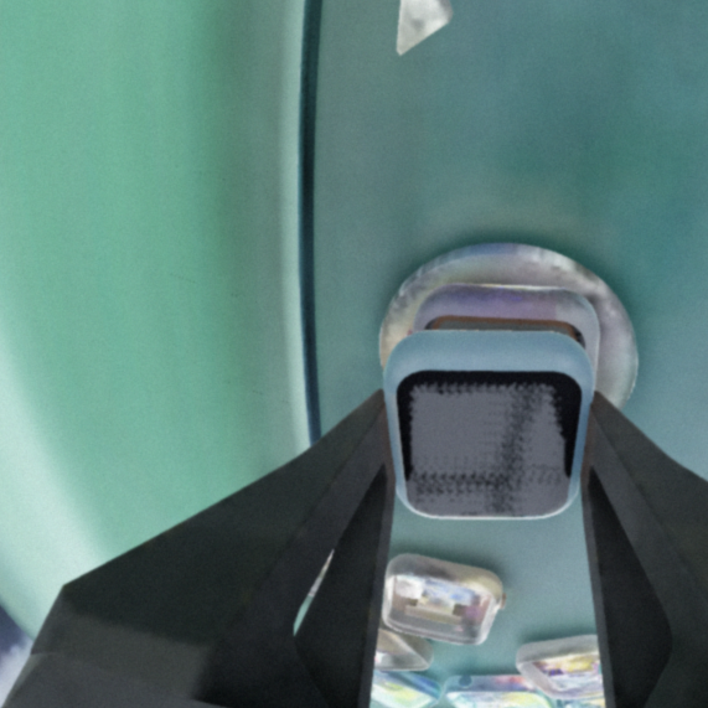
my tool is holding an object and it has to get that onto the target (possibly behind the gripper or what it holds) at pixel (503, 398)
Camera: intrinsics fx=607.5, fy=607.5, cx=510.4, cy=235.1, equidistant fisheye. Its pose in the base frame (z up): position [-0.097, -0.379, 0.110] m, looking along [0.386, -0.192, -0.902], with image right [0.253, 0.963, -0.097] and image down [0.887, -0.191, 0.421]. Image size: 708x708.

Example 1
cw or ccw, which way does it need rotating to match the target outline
ccw
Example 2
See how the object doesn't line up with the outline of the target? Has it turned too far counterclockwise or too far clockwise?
clockwise
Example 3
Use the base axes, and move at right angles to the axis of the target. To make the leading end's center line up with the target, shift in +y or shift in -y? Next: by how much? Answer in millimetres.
2 mm +y
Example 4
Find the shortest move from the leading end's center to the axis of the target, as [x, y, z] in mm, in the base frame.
[0.7, 2.2, 0.0]
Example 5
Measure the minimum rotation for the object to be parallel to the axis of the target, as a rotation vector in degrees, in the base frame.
[8, -2, 0]
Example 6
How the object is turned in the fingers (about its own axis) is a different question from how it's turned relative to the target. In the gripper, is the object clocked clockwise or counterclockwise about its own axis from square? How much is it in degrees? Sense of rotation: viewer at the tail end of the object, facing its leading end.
1° clockwise
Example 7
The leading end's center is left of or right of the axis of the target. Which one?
left
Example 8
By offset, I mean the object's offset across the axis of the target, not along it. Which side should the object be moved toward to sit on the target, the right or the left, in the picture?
right
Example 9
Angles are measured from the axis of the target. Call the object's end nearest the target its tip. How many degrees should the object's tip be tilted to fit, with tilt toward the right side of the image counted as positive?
8°
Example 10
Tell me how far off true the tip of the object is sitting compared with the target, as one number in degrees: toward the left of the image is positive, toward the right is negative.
8°
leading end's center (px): (487, 420)
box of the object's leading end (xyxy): [384, 325, 593, 491]
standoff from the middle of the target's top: 7 mm
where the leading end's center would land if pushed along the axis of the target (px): (492, 397)
